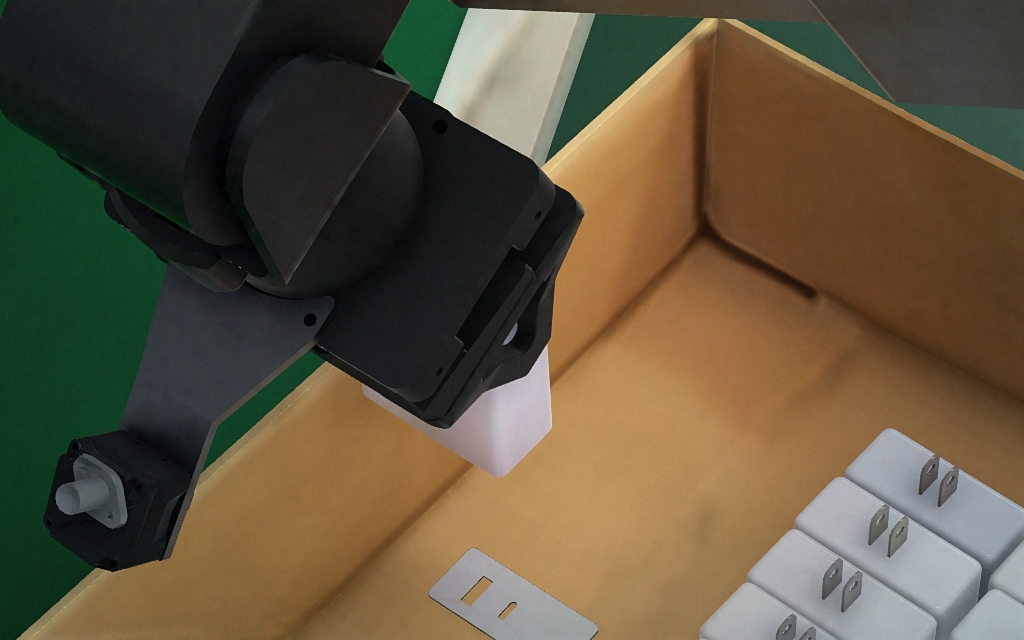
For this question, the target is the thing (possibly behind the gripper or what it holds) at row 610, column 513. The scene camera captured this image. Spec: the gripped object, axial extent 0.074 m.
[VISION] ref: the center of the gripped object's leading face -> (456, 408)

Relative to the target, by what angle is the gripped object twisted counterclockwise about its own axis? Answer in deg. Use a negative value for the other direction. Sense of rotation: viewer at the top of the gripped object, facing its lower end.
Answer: 0
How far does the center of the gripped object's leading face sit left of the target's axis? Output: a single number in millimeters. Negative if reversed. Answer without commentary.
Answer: 11
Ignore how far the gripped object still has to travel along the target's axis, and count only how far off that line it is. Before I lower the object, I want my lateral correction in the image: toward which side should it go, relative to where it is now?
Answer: The right.
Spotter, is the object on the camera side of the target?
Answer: No
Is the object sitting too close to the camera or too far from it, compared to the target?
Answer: Too far
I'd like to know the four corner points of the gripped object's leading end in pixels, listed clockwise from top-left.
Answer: (358, 392), (415, 338), (556, 424), (500, 481)
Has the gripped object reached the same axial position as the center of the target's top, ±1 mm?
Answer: No
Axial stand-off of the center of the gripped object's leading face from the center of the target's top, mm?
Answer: 77 mm
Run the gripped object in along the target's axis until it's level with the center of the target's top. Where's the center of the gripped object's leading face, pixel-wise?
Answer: (471, 563)
